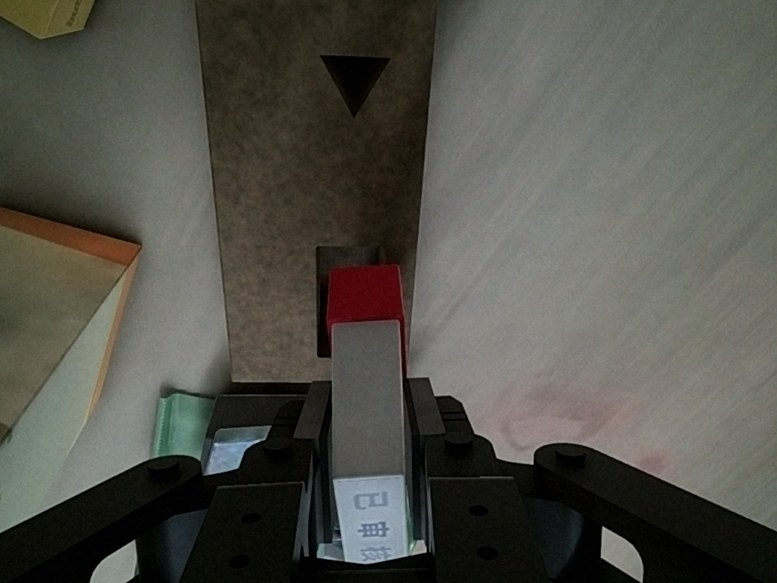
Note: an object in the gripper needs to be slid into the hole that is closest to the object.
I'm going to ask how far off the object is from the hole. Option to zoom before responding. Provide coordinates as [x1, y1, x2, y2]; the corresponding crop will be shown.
[70, 133, 520, 583]
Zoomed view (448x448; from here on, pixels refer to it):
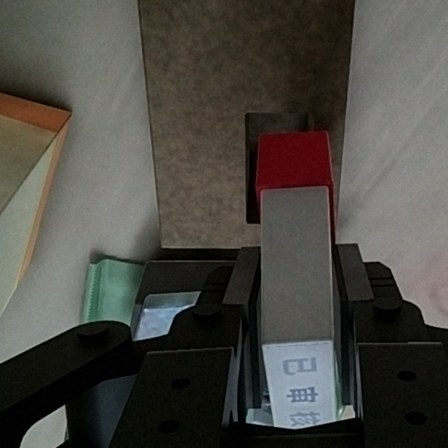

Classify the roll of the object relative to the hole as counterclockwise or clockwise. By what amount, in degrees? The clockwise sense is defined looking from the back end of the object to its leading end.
Counterclockwise, 6°

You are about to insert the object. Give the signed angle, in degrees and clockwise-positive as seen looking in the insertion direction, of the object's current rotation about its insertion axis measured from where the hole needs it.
-6°

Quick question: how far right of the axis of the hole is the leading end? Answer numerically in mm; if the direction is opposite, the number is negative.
5.3

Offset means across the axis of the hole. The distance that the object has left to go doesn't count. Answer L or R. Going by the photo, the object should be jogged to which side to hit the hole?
L

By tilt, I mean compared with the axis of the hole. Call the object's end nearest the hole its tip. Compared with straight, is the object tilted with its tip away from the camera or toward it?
It's tilted with its tip toward the camera.

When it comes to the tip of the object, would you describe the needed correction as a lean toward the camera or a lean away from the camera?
Away

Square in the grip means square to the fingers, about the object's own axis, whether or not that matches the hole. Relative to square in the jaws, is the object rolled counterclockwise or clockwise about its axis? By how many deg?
Counterclockwise, 2°

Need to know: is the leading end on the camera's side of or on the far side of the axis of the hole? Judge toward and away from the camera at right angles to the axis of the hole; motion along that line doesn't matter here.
Camera's side

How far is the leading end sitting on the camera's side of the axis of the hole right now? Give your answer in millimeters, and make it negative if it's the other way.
4.2
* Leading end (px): x=297, y=188
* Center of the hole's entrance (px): x=278, y=171
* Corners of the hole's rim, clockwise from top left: x=244, y=112, x=315, y=113, x=308, y=224, x=246, y=223
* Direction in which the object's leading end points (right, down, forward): [-0.04, -0.58, 0.81]
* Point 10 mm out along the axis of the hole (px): x=278, y=189
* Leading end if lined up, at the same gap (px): x=278, y=201
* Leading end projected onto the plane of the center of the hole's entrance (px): x=296, y=159
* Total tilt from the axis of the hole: 5°
